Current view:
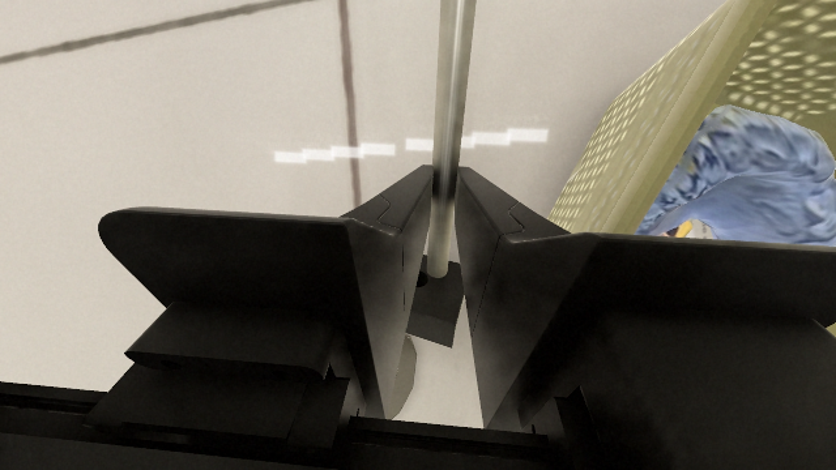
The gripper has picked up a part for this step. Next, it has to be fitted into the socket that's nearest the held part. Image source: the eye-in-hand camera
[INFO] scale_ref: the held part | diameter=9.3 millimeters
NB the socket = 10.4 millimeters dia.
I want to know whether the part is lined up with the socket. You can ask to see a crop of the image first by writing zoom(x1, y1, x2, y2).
zoom(370, 170, 510, 310)
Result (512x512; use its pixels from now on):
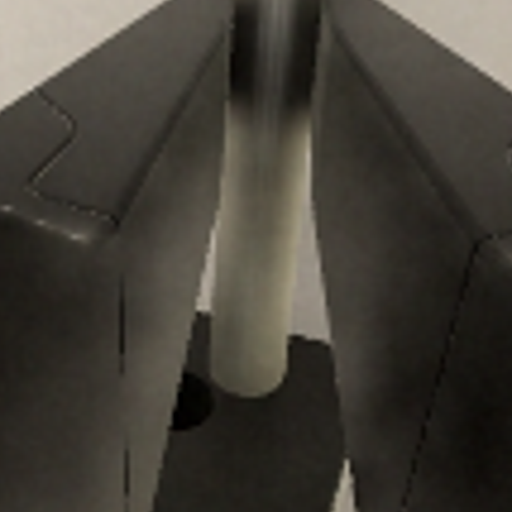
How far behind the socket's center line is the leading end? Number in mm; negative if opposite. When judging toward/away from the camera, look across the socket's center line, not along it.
-0.3
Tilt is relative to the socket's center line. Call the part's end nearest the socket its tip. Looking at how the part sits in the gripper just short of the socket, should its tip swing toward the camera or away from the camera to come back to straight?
Its tip should swing 6° away from the camera.
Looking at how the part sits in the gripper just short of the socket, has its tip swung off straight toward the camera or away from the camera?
Its tip has swung 6° toward the camera.
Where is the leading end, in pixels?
[246, 375]
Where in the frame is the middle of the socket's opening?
[173, 399]
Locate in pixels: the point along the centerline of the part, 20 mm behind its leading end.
[256, 239]
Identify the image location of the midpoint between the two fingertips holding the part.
[264, 37]
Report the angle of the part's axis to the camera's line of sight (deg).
50
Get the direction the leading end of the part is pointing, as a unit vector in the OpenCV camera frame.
[-0.02, 0.85, 0.53]
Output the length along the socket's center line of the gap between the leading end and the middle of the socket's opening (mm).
5.4
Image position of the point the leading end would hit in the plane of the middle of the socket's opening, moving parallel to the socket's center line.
[244, 404]
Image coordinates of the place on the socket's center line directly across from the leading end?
[173, 370]
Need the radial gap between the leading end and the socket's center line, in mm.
9.0
